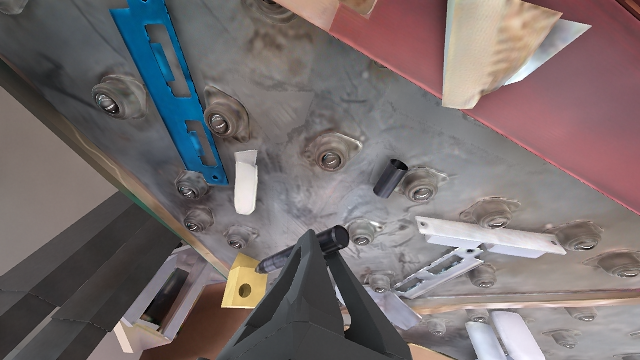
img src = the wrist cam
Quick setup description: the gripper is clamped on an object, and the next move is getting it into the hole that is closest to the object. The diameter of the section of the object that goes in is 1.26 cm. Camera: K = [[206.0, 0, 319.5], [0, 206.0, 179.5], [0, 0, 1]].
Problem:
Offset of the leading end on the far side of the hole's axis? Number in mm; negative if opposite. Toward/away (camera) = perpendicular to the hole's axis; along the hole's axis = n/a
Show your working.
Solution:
Leading end at (255, 270), hole at (245, 290)
Gap along the axis ≈ 16.4 mm
Pushed straight in, it lands at (250, 272)
Its miss has a component of 7.9 px away from the camera
Scale that way ≈ 0.94 px/mm
Offset = 7.9 / 0.94 = 8.4 mm
Final answer: +8.4
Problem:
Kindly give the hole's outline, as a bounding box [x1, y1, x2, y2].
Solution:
[238, 283, 251, 297]
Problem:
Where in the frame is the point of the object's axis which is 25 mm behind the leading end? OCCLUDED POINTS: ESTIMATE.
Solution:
(265, 266)
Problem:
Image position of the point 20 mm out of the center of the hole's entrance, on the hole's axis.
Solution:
(251, 288)
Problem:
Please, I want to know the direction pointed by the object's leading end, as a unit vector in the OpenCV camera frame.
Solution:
[-0.58, 0.45, 0.68]
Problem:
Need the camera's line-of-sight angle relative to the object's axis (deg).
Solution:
22 degrees
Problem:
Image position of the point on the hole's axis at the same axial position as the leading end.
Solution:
(250, 289)
